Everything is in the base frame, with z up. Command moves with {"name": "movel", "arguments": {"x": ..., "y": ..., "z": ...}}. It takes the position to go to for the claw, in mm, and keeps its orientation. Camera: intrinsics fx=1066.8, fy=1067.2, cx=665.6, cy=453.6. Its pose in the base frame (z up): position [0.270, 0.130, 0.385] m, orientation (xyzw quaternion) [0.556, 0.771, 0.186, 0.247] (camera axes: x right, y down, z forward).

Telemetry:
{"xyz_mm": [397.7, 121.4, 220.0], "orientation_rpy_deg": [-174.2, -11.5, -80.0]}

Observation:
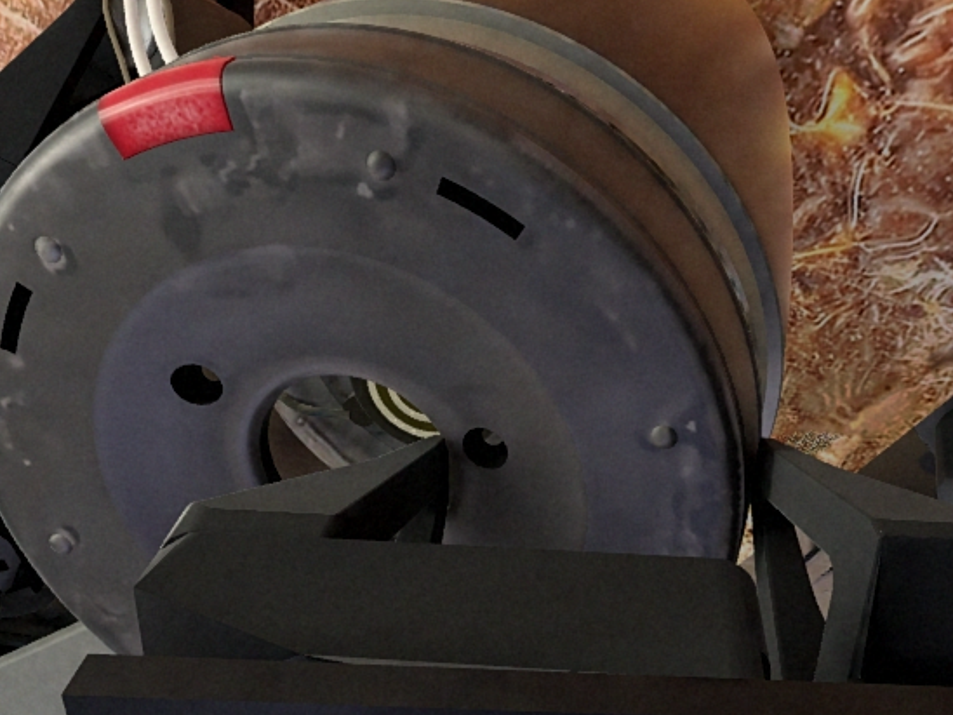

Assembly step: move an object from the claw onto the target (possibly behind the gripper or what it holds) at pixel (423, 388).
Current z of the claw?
220.0 mm
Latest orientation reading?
[-174.2, -11.5, -80.0]
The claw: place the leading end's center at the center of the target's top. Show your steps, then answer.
Now at [397.7, 121.4, 220.0]
Move by [-2.1, 2.8, -9.6]
x: 397.7 - 2.1 = 395.6
y: 121.4 + 2.8 = 124.2
z: 220.0 - 9.6 = 210.4
=> {"name": "movel", "arguments": {"x": 395.6, "y": 124.2, "z": 210.4}}
